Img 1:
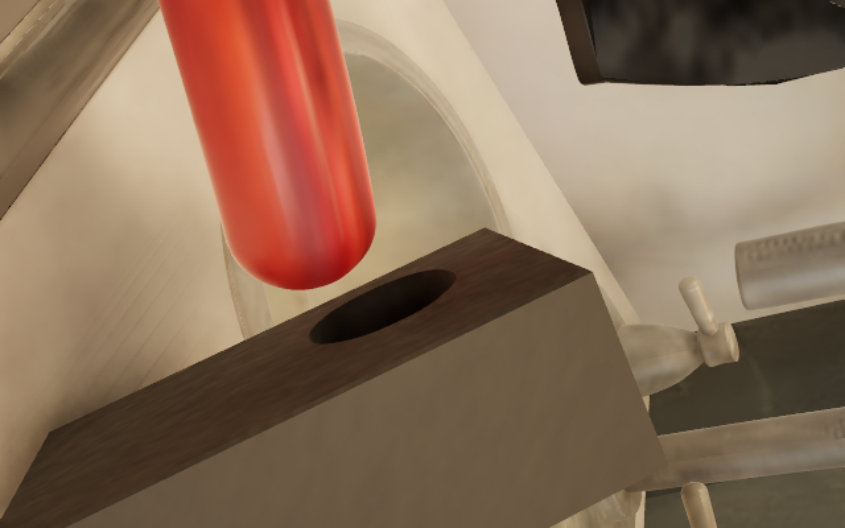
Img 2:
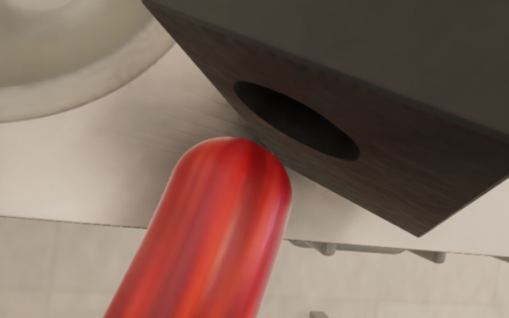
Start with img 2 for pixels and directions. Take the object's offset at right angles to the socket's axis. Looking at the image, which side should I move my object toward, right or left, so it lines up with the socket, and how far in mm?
Right, 4 mm

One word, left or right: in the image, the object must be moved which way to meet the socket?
right

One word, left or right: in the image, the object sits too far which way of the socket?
left

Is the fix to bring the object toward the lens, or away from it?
Toward the lens, 10 mm.

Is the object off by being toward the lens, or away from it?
Away from the lens, 10 mm.

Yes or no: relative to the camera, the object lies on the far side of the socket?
Yes

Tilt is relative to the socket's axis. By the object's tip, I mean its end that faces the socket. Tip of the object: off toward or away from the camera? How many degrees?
Away, 10°

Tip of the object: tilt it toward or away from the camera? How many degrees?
Toward, 10°

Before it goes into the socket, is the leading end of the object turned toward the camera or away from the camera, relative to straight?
away

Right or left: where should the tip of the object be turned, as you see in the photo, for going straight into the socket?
right

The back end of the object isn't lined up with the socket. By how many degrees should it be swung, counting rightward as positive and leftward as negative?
-3°

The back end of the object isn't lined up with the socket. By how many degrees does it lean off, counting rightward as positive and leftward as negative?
+3°
